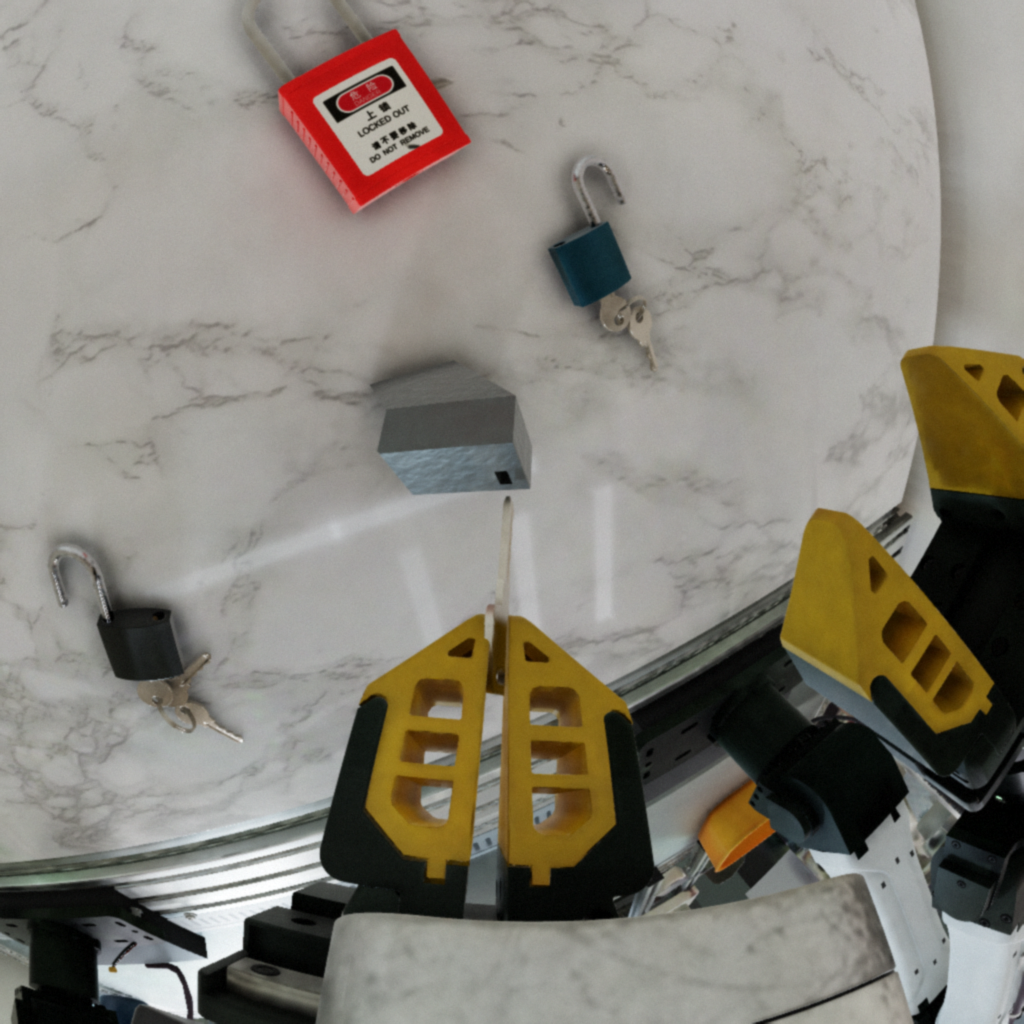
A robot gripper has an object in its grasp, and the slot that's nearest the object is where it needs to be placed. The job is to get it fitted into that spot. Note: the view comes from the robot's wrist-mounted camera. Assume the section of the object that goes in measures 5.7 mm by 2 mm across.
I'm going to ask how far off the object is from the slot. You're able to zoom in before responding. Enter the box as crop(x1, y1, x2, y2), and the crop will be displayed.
crop(390, 420, 560, 590)
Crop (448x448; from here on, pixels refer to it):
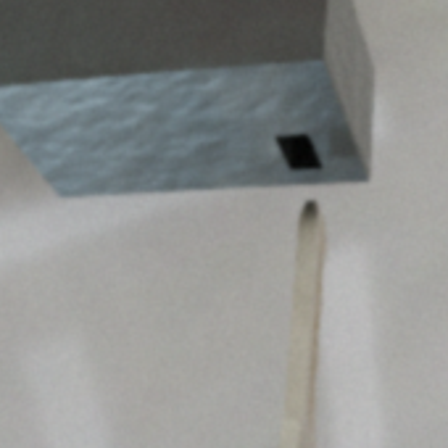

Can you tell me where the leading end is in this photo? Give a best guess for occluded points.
[314, 207]

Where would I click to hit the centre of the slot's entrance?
[299, 152]

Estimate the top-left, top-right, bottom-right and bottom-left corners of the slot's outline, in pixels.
[274, 136], [308, 134], [323, 168], [290, 170]

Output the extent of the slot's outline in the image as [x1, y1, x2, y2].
[274, 134, 323, 170]

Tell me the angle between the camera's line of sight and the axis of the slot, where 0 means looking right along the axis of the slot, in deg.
61

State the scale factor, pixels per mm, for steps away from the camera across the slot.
4.7

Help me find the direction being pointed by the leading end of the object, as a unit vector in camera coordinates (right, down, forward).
[0.06, -0.92, 0.38]

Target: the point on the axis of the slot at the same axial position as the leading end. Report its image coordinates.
[296, 195]

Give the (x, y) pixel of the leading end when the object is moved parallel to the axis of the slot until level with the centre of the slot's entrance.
[316, 165]

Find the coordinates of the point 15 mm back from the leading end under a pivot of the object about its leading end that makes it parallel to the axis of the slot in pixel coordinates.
[305, 342]

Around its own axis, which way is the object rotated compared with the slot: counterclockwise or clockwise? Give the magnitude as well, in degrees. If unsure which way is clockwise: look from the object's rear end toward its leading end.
1° clockwise

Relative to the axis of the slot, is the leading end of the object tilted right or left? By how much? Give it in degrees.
0°

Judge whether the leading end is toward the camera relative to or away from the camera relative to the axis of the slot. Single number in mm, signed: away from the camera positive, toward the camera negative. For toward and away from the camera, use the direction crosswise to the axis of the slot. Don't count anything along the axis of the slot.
2.5

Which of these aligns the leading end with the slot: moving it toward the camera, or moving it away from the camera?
toward

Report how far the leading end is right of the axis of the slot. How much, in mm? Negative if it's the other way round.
1.9

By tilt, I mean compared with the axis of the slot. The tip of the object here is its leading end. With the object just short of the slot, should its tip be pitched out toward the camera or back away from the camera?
Back away from the camera

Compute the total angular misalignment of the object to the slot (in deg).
3
